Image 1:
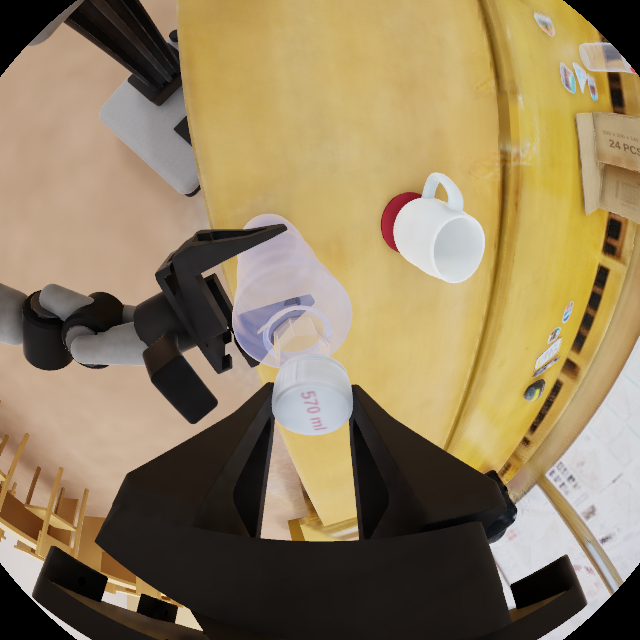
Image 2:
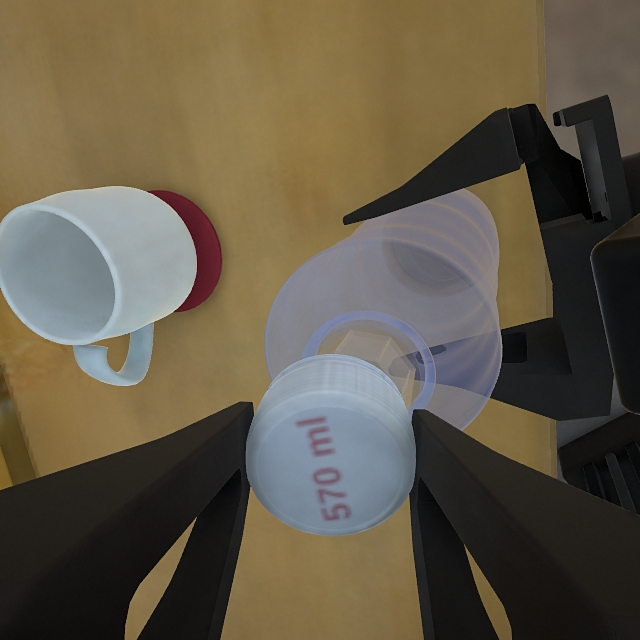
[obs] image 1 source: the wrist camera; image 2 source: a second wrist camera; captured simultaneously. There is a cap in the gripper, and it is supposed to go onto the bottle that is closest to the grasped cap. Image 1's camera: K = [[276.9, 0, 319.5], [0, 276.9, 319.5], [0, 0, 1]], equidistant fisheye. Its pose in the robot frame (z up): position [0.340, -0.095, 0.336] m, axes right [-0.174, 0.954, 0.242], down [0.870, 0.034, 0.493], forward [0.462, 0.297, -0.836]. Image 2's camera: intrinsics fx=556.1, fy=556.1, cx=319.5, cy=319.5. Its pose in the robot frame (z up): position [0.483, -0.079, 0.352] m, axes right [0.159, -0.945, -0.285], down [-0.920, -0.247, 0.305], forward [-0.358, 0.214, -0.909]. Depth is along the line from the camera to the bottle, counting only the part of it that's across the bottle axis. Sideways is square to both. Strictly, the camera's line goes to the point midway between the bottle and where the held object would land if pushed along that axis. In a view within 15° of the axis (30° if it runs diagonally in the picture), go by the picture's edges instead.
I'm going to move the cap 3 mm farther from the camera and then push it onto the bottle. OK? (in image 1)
Not yet. That move goes the wrong way. Tilt the cap's tail end 12° right and 5° farther from the camera, pivoting on its leading end. Shift the cap 3 mm closer to the camera. Then slide it straight on.
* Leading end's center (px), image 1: (312, 381)
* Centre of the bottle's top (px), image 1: (304, 355)
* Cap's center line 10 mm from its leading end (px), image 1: (312, 397)
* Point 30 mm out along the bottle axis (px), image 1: (319, 400)
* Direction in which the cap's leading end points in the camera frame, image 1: [-0.01, -0.48, 0.88]
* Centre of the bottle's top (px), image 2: (352, 401)
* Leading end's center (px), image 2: (333, 419)
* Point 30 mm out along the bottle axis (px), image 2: (316, 468)
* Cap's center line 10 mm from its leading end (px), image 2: (331, 445)
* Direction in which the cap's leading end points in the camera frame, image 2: [0.06, -0.35, 0.94]
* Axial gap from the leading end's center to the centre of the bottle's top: 16 mm
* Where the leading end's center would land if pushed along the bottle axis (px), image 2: (349, 389)
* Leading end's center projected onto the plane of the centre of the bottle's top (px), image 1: (305, 360)
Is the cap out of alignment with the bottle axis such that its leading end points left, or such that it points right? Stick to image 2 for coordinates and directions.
Left
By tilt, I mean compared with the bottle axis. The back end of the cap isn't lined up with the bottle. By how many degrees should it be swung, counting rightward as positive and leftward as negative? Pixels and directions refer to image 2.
-13°
